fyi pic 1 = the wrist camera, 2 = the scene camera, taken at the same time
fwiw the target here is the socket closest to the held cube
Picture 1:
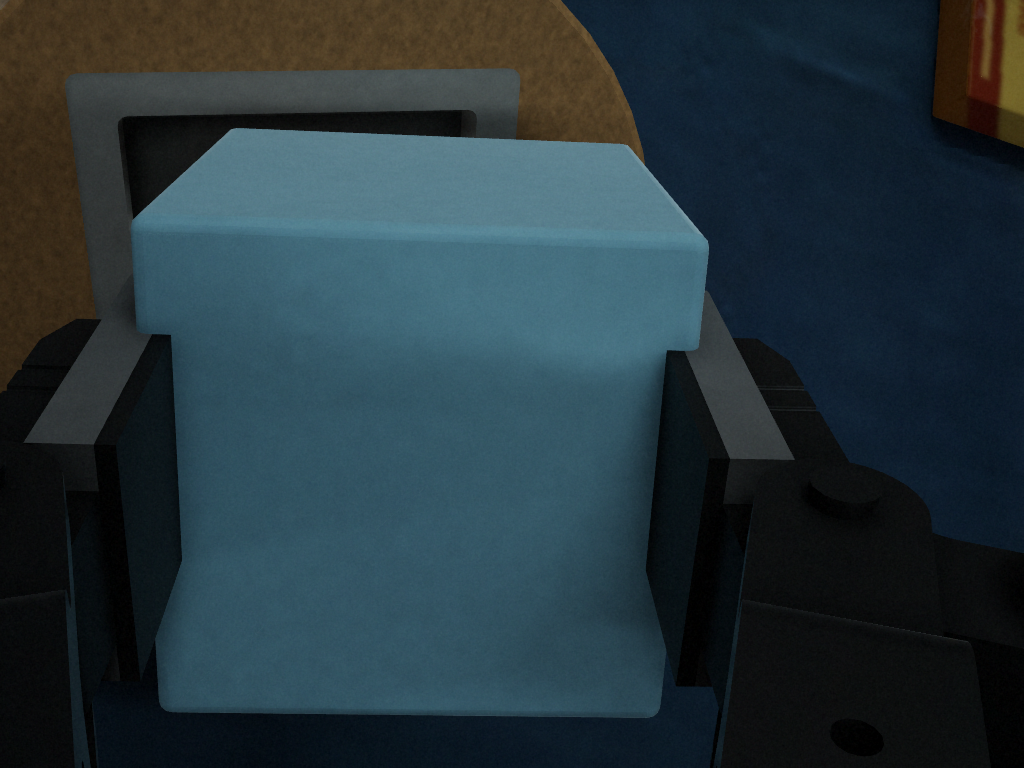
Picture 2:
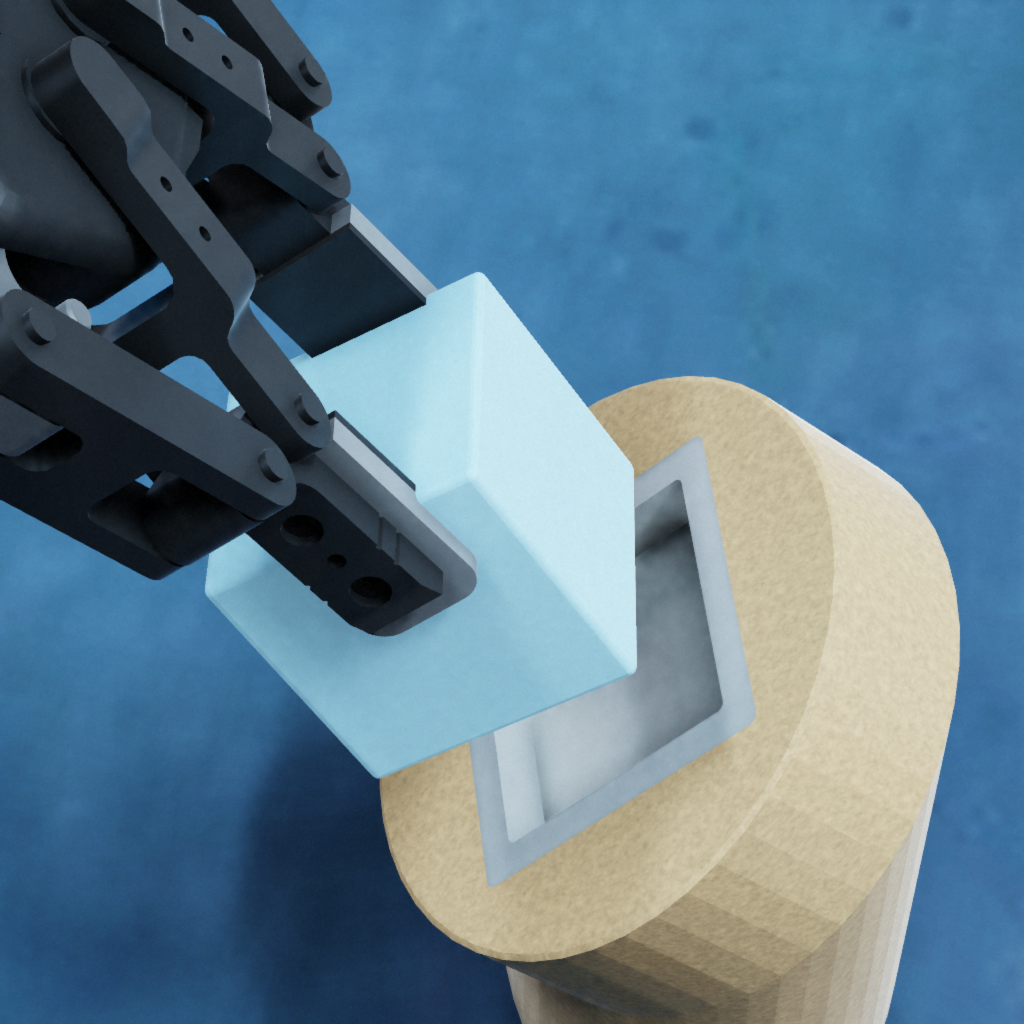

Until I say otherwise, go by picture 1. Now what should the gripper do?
Tilt the held cube's tail end 8° right and 16° farther from the camera, pivoting on its leading end. Move the held cube 14.2 mm left and 5.8 mm farther from the camera. Then guide it straight in.
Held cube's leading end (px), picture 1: [426, 327]
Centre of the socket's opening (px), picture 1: [306, 270]
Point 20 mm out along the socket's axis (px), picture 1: [320, 338]
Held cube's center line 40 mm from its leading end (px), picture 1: [420, 449]
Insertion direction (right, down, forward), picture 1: [-0.23, -0.55, 0.80]
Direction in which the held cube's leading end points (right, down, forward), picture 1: [-0.05, -0.35, 0.94]
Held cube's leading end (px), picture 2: [508, 622]
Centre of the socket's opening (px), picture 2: [595, 659]
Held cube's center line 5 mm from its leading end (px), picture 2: [492, 603]
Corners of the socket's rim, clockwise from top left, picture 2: [478, 616], [680, 476], [724, 707], [509, 845]
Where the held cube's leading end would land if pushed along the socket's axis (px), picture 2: [641, 693]
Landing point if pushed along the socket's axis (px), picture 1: [389, 215]
